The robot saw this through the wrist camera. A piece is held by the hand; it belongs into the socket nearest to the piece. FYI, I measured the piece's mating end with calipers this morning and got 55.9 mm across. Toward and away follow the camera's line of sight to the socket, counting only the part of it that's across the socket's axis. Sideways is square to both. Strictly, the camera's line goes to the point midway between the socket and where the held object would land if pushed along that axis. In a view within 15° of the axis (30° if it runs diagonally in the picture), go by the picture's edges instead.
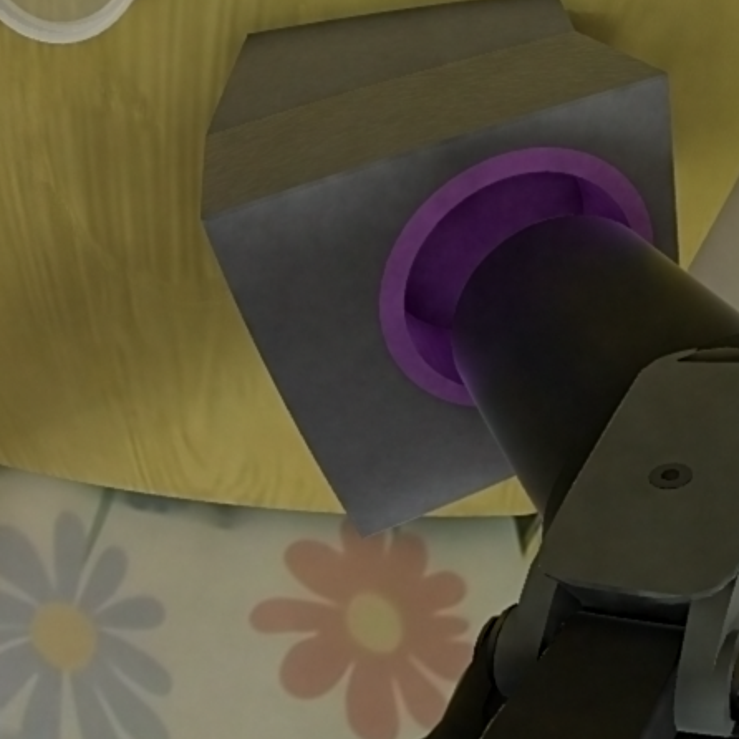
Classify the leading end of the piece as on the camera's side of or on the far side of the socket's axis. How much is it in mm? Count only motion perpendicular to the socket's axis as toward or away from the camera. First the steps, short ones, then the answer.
Leading end at (558, 317), socket at (526, 288)
Gap along the axis ≈ 6.7 mm
Pushed straight in, it lands at (546, 303)
Its miss has a component of 24.3 px away from the camera
Scale that way ≈ 3.08 px/mm
Offset = 24.3 / 3.08 = 7.9 mm
Answer: far side, 7.9 mm
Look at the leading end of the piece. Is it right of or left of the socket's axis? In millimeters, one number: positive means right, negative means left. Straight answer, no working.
1.7
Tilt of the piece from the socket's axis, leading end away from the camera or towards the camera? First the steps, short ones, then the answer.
If it were straight, the piece would be seen about 43° from end-on
It's seen about 38° from end-on
Its rear end leans 43 - 38 = 5° towards the camera, so its leading end points away from the camera
Answer: away
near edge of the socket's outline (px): (457, 203)
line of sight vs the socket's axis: 39°
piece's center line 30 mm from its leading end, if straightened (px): (620, 389)
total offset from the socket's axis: 8.1 mm
